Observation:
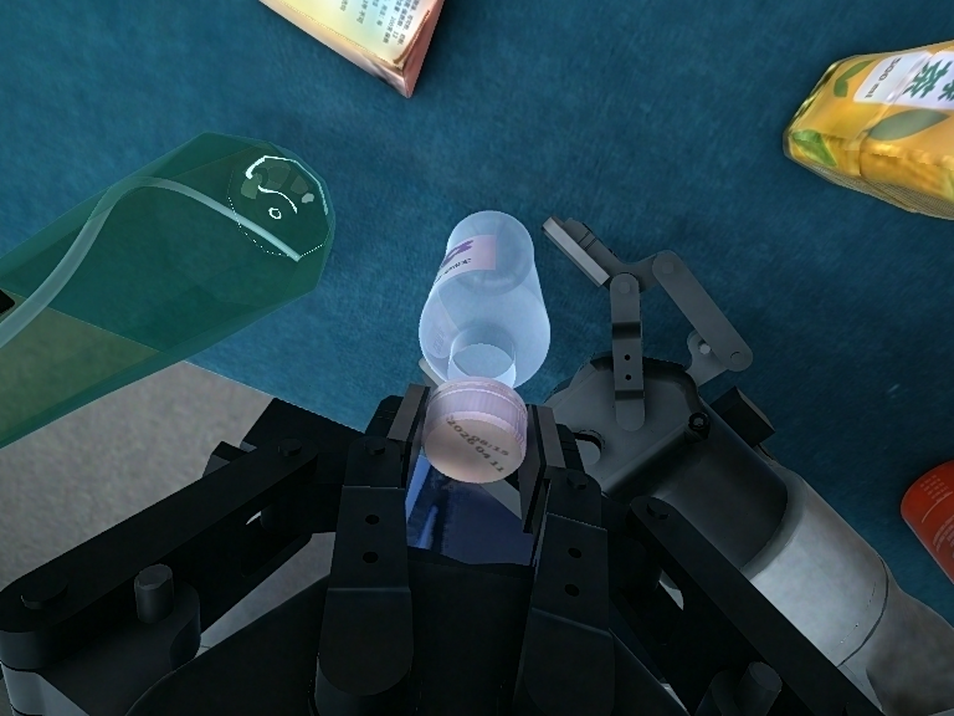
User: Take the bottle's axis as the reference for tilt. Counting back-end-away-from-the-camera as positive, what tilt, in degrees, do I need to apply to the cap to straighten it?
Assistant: -11 degrees
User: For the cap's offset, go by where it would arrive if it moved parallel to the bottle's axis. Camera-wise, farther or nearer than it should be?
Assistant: Farther
